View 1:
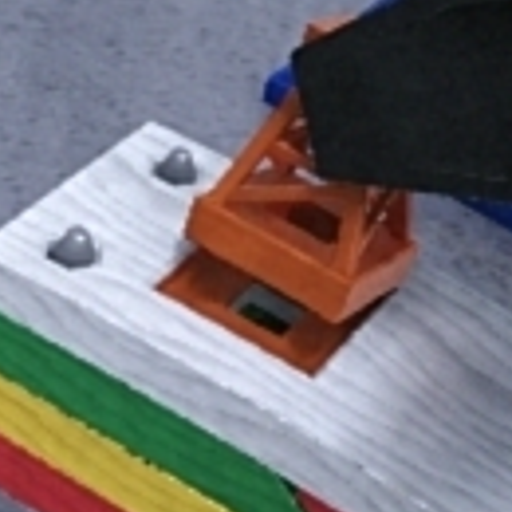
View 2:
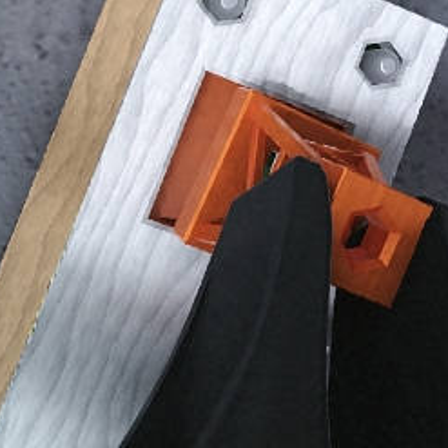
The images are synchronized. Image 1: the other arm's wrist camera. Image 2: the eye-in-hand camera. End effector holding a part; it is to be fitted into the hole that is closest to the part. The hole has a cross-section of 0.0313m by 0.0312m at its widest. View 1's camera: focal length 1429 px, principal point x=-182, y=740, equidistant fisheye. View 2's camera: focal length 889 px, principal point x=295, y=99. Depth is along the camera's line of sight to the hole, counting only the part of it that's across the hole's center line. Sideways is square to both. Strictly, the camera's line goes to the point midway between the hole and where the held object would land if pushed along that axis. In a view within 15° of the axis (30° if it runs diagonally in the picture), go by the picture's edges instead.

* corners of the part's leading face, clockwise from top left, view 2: x=236, y=84, x=364, y=145, x=303, y=283, x=170, y=232
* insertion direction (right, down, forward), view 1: [0.00, 0.53, 0.85]
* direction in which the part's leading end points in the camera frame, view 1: [-0.14, 0.66, 0.74]
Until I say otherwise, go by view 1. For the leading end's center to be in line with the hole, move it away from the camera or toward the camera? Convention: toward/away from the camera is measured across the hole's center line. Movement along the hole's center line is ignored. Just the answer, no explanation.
toward
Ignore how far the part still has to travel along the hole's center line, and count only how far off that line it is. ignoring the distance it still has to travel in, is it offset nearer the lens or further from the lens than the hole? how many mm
further from the lens, 4 mm
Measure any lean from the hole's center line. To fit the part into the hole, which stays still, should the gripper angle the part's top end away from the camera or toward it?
Angle the top end 12 degrees toward the camera.
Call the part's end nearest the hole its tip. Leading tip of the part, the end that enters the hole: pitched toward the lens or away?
Toward the lens
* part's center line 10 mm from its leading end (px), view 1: x=315, y=208
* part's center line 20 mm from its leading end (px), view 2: x=313, y=209
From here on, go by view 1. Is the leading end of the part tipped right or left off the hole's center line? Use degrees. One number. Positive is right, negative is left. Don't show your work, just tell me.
-4
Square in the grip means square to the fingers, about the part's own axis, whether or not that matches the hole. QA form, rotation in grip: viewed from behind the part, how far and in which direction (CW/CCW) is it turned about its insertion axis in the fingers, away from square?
2° CW
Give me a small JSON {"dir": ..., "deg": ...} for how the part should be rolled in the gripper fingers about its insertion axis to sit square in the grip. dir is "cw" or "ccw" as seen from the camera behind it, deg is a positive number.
{"dir": "ccw", "deg": 2}
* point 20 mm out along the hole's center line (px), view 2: x=267, y=183
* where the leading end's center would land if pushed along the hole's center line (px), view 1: x=290, y=278
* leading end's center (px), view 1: x=296, y=259
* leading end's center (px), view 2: x=271, y=187
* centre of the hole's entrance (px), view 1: x=274, y=285
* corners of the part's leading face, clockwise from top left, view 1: x=178, y=237, x=262, y=200, x=405, y=282, x=334, y=327
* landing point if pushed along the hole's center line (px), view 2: x=267, y=184
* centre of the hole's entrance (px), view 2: x=251, y=172
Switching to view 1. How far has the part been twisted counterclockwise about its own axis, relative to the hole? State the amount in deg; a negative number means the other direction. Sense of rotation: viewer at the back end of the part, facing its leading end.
-3
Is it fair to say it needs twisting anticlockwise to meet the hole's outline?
Yes
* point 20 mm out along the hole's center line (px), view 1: x=300, y=190
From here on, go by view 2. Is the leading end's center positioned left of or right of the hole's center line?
right
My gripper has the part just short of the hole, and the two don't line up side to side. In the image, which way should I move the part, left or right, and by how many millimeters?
Left, 3 mm
